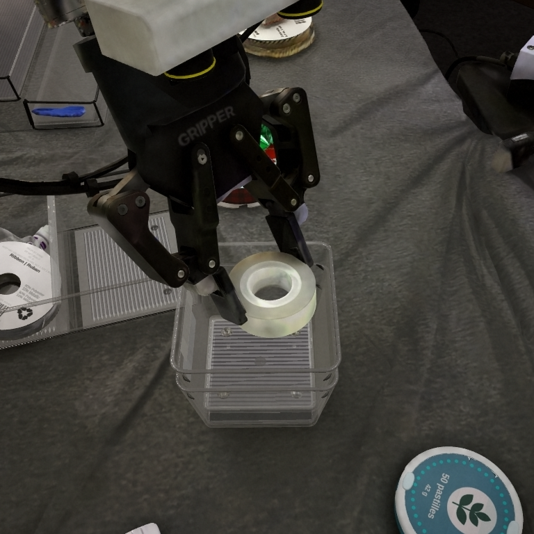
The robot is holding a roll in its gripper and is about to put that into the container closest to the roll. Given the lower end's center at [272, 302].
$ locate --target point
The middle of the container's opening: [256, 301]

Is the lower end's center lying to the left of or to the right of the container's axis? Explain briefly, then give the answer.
Lower end at [272, 302], container at [256, 301]
Gap along the axis ≈ 2.1 mm
Pushed straight in, it lands at [272, 304]
Its miss has a component of 16.1 px to the right
Scale that way ≈ 1.6 px/mm
Offset = 16.1 / 1.6 = 10.1 mm
Final answer: Right
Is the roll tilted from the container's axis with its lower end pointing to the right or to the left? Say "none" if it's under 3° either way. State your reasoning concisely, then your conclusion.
Lower end at [272, 302]
10 mm back along its center line: [271, 292]
If it were straight, that would be at [272, 293]
The difference has a component of 0.6 px to the left
At about 1.64 px/mm, that's 0.6 / 1.64 = 0.4 mm
Its top leans asin(0.4 / 10) = 2° that way, so its lower end points to the right
Final answer: none
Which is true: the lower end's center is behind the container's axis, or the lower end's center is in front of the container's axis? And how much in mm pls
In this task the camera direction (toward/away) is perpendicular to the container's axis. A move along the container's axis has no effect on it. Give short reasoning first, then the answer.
Lower end at [272, 302], container at [256, 301]
Gap along the axis ≈ 2.1 mm
Pushed straight in, it lands at [272, 304]
Its miss has a component of 4.2 px toward the viewer
Scale that way ≈ 1.29 px/mm
Offset = 4.2 / 1.29 = 3.3 mm
Final answer: In front, 3.3 mm
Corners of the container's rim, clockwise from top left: [186, 244], [328, 242], [338, 367], [172, 369]
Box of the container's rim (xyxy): [172, 242, 338, 369]
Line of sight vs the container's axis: 36°
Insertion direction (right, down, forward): [0.03, 0.63, 0.77]
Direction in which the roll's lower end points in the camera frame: [0.06, 0.67, 0.74]
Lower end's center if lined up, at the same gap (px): [256, 299]
